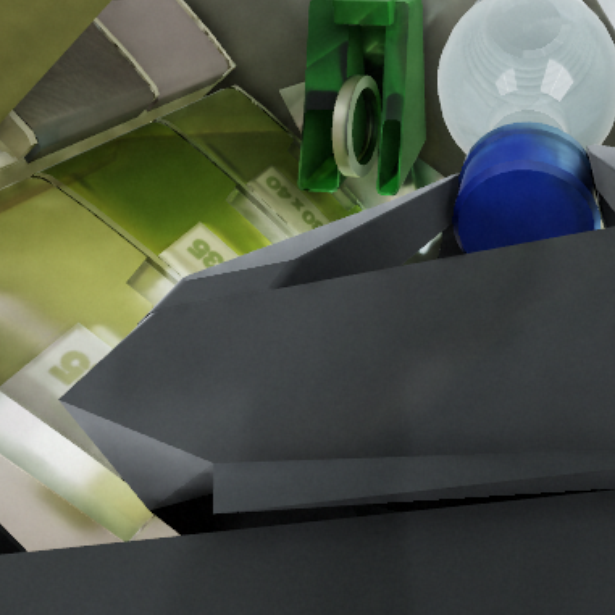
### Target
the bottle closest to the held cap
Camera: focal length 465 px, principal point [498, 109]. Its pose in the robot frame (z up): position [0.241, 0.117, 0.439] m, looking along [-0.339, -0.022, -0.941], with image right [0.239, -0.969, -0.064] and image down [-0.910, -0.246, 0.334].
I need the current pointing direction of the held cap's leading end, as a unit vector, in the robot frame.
[0.04, -0.01, -1.00]
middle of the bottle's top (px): [527, 147]
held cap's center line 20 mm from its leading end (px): [525, 229]
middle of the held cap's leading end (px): [527, 183]

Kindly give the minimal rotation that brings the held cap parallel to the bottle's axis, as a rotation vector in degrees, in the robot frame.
[0, 2, 0]

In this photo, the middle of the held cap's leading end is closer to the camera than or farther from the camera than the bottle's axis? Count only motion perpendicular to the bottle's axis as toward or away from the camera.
closer

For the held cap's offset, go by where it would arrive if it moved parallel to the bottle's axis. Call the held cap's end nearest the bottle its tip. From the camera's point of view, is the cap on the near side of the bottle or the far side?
The near side.

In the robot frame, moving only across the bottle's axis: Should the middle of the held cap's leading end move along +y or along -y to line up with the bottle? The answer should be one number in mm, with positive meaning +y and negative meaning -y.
-0.8
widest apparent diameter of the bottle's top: 80 px
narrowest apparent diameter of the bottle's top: 73 px
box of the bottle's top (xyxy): [488, 110, 567, 183]
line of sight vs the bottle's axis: 24 deg

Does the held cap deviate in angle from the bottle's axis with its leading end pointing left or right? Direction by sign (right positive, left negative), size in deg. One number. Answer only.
1
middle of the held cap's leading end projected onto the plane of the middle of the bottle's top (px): [527, 138]
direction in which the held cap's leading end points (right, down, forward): [0.08, -0.37, 0.93]
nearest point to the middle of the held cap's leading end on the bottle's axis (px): [527, 194]
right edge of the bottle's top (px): [568, 148]
